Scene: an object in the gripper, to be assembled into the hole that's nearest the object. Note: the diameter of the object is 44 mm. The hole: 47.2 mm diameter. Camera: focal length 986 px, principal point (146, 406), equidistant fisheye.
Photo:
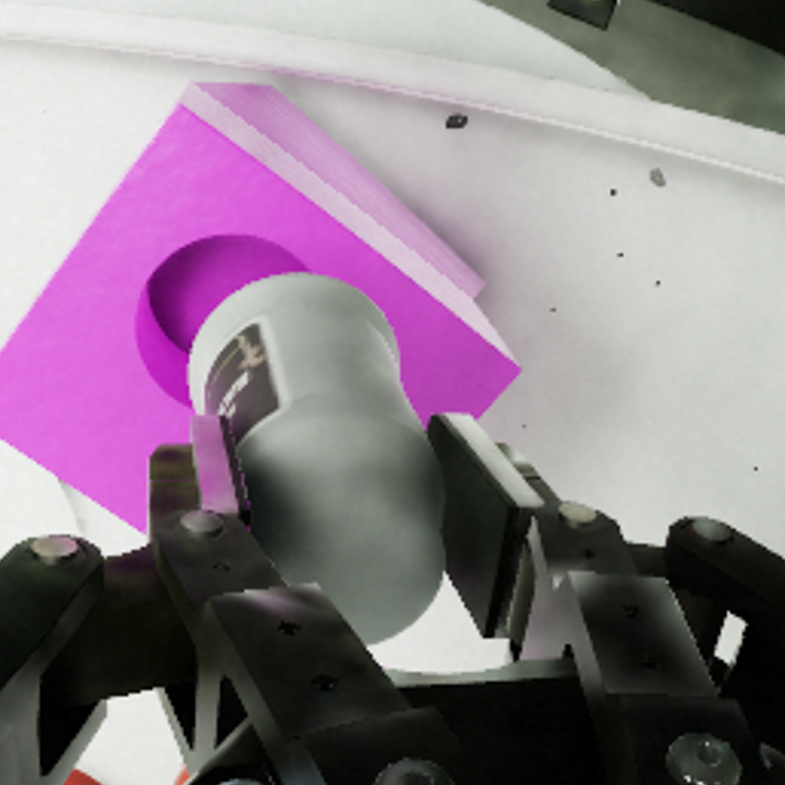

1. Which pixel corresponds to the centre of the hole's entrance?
(232, 328)

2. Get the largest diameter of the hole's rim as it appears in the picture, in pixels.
194 px

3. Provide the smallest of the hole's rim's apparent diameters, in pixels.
183 px

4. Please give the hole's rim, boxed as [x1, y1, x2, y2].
[135, 234, 328, 417]

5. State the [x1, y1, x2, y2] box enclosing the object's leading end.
[188, 270, 396, 457]

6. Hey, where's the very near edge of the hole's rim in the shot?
(224, 234)

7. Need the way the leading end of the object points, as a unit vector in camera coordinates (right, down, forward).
[-0.01, -0.50, 0.87]

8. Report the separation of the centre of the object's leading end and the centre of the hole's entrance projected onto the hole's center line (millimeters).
34.7 mm

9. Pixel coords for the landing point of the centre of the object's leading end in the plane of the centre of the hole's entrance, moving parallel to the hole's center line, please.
(285, 316)

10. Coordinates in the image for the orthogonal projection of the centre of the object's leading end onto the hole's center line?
(231, 383)

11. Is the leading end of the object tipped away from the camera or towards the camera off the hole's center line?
towards

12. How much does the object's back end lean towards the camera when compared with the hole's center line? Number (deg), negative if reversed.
-7

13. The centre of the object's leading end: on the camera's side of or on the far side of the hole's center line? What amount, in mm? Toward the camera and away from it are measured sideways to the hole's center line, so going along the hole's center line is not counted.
camera's side, 2.4 mm

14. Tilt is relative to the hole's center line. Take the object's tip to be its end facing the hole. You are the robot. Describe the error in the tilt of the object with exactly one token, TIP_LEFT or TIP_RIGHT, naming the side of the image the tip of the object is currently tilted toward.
TIP_LEFT

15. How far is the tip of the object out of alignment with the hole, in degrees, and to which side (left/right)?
5 degrees, left
